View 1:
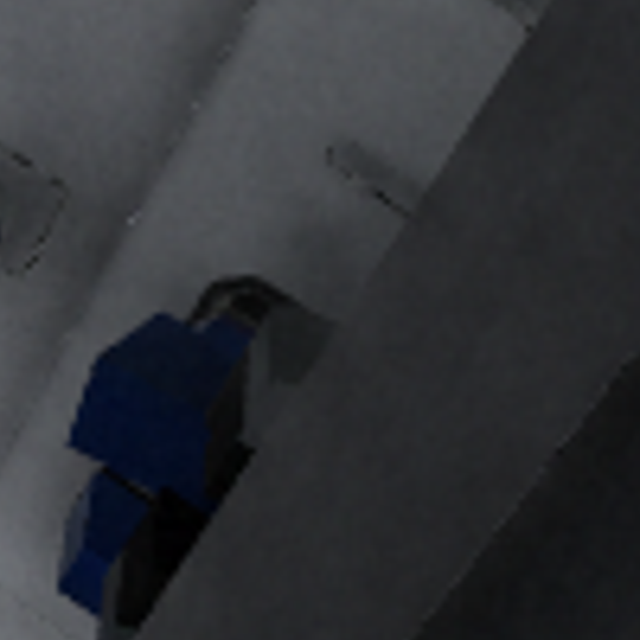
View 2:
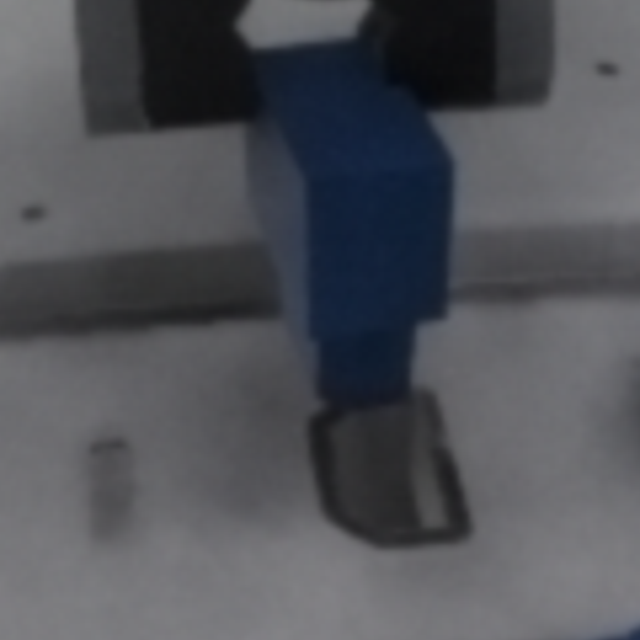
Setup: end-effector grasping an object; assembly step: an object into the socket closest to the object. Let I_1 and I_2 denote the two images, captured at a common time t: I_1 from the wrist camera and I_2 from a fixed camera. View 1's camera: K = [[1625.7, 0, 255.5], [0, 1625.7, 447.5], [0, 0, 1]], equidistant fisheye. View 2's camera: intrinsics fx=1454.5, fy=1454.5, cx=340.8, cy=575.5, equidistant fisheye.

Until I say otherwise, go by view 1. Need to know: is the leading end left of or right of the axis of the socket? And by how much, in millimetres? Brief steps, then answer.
Leading end at (257, 363), socket at (274, 346)
Gap along the axis ≈ 15.0 mm
Pushed straight in, it lands at (296, 322)
Its miss has a component of 21.9 px right
Scale that way ≈ 7.32 px/mm
Offset = 21.9 / 7.32 = 3.0 mm
=> 3.0 mm right
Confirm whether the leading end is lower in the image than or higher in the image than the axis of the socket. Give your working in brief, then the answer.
Leading end at (257, 363), socket at (274, 346)
Gap along the axis ≈ 15.0 mm
Pushed straight in, it lands at (296, 322)
Its miss has a component of 26.6 px up in the image
Scale that way ≈ 7.14 px/mm
Offset = 26.6 / 7.14 = 3.7 mm
=> Higher
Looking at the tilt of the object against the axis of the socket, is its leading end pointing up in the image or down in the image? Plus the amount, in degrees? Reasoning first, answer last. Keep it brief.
Leading end at (257, 363)
20 mm back along its center line: (190, 425)
If it were straight, that would be at (196, 428)
The difference has a component of 1.4 px up in the image
At about 8.18 px/mm, that's 1.4 / 8.18 = 0.2 mm
Its back end leans asin(0.2 / 20) = 1° that way, so its leading end points down in the image
=> 1 degree down
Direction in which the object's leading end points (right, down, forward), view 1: [0.37, -0.39, 0.84]
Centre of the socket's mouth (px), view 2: (384, 462)
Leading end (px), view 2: (339, 346)
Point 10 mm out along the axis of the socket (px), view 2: (388, 388)
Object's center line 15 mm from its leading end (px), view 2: (344, 219)
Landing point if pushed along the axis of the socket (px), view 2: (337, 461)
